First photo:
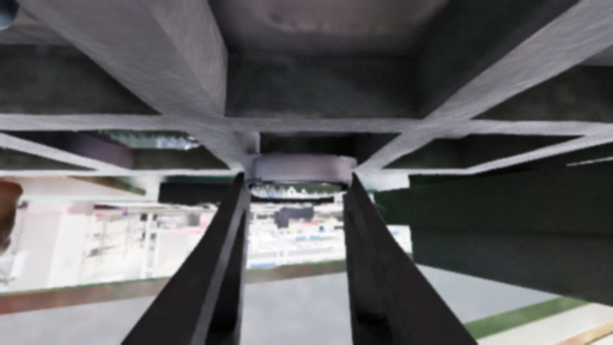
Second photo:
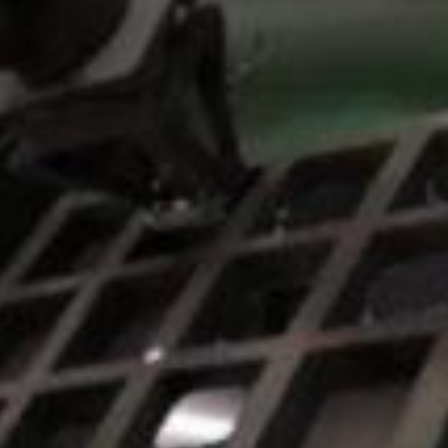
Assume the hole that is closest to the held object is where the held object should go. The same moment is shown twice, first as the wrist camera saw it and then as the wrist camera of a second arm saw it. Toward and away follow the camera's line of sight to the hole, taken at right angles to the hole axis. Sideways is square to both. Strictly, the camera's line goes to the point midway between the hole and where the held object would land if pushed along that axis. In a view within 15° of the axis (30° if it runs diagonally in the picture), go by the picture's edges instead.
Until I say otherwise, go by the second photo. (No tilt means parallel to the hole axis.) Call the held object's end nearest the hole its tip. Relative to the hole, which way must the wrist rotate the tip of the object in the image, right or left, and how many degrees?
Left, 3 degrees
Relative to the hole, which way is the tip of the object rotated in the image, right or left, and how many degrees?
Right, 3 degrees
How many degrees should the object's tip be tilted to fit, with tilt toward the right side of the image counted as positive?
-3°
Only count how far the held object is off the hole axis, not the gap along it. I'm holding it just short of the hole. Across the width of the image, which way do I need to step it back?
To the left.
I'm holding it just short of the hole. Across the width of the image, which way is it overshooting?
To the right.
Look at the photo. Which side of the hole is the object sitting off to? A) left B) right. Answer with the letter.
B
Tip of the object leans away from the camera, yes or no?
Yes
